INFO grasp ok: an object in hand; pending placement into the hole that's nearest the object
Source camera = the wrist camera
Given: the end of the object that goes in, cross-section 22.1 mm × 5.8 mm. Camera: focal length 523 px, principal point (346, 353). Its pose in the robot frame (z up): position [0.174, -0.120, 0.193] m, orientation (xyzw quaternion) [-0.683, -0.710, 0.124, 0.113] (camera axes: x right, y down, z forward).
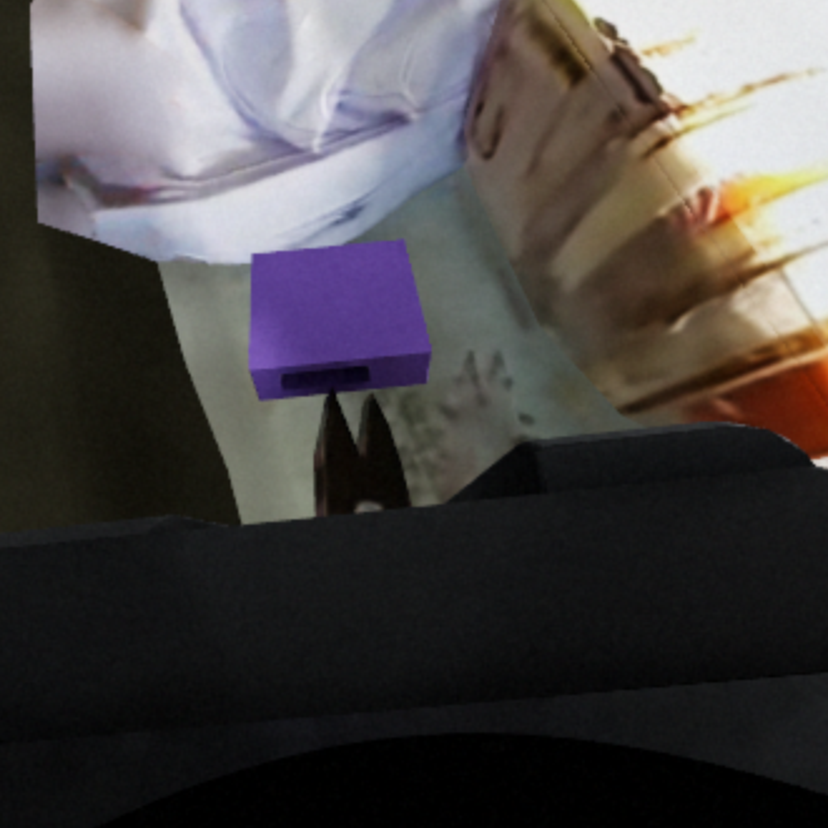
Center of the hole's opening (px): (325, 378)
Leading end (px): (348, 394)
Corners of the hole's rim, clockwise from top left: (278, 374), (370, 365), (370, 381), (282, 390)
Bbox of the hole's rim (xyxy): [278, 365, 370, 390]
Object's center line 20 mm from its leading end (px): (357, 462)
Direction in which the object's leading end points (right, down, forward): [-0.10, -0.78, 0.62]
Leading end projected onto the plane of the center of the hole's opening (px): (347, 383)
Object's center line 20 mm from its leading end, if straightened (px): (356, 463)

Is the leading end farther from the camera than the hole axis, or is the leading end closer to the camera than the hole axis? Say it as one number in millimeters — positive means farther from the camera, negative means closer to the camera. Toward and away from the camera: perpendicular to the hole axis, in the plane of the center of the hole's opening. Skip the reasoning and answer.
3

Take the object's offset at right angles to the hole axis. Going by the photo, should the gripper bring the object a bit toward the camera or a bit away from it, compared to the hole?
A bit toward the camera, 3 mm.

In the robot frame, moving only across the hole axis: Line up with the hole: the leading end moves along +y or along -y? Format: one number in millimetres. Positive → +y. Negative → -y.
-6

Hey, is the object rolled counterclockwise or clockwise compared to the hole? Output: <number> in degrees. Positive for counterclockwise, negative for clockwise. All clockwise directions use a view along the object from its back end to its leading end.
-24

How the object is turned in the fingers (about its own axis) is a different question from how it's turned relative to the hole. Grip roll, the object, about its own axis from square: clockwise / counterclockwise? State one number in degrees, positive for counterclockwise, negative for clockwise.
-27

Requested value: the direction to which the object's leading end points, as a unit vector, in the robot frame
[-0.94, -0.14, -0.32]

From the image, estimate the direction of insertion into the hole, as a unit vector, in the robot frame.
[-0.94, -0.13, -0.32]

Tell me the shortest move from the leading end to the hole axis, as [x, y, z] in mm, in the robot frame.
[-0.2, -5.8, 3.1]
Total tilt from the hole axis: 0°
